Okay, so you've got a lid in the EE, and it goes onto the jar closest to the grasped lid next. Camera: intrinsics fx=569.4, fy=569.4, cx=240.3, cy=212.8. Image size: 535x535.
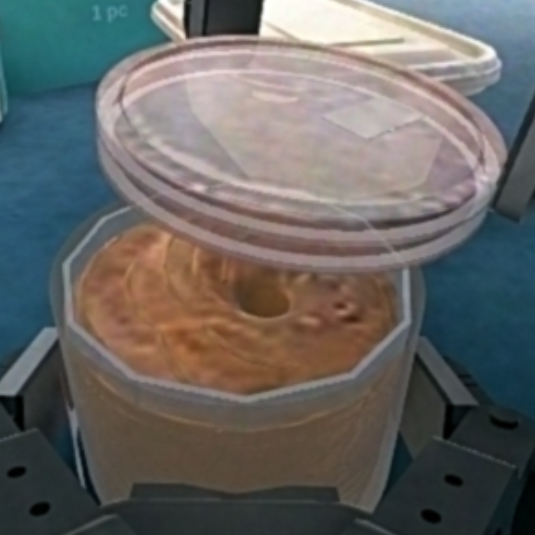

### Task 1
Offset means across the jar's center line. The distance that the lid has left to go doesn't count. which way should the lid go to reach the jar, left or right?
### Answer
left

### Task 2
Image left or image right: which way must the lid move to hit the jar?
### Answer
Image left

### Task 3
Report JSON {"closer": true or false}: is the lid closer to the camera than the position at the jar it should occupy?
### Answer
{"closer": false}

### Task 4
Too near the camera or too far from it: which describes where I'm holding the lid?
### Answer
Too far from it.

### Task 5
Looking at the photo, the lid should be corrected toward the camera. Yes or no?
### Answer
Yes

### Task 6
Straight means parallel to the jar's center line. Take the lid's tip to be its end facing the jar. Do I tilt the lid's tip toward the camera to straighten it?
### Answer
Yes.

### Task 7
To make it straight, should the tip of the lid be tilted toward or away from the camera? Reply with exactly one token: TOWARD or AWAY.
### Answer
TOWARD

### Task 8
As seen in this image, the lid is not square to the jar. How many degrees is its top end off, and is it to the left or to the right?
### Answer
5 degrees, to the right
